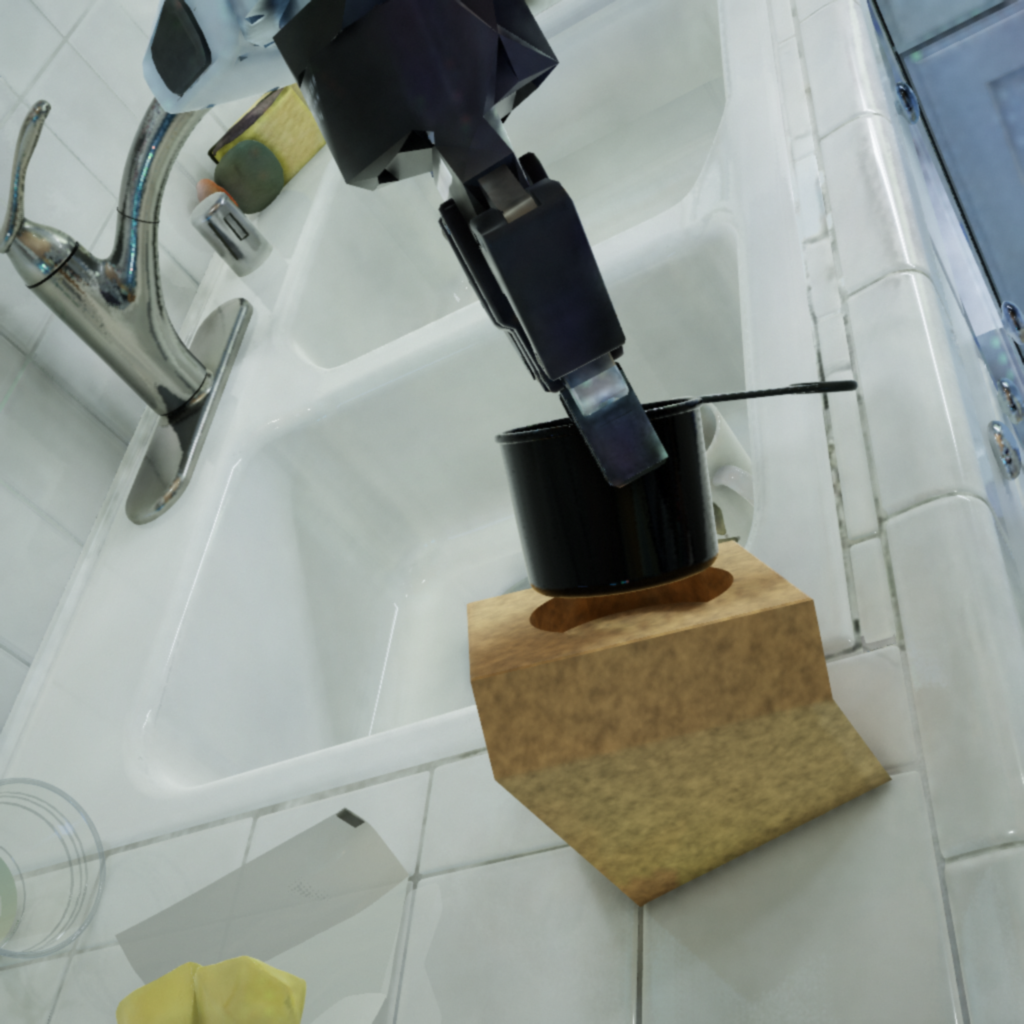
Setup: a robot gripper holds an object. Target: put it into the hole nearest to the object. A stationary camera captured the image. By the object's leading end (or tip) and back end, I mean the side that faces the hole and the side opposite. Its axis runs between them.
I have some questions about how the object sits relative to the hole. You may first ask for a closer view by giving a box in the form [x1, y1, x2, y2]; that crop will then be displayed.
[480, 390, 830, 740]
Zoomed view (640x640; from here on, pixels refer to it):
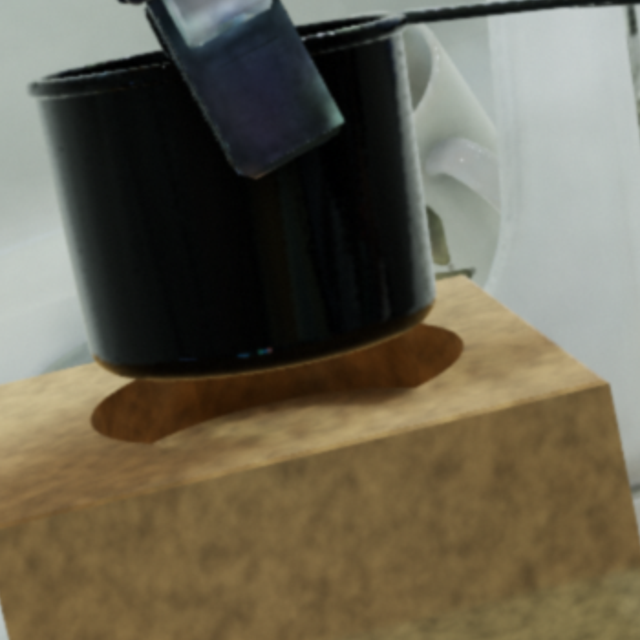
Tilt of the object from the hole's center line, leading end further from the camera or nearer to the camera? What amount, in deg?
Nearer, 3°
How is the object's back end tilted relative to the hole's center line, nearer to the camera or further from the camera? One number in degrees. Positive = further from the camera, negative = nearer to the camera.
3
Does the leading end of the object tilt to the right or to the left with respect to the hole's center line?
Left
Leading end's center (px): (265, 342)
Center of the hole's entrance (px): (274, 379)
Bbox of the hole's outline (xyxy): [90, 322, 463, 443]
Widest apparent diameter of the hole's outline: 380 px
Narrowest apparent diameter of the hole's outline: 94 px
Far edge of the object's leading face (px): (259, 316)
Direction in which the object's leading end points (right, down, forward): [0.18, 0.98, 0.11]
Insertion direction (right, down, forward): [0.23, 0.96, 0.16]
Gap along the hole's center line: 8.0 mm
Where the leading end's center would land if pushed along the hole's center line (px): (274, 380)
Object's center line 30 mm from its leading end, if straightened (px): (234, 200)
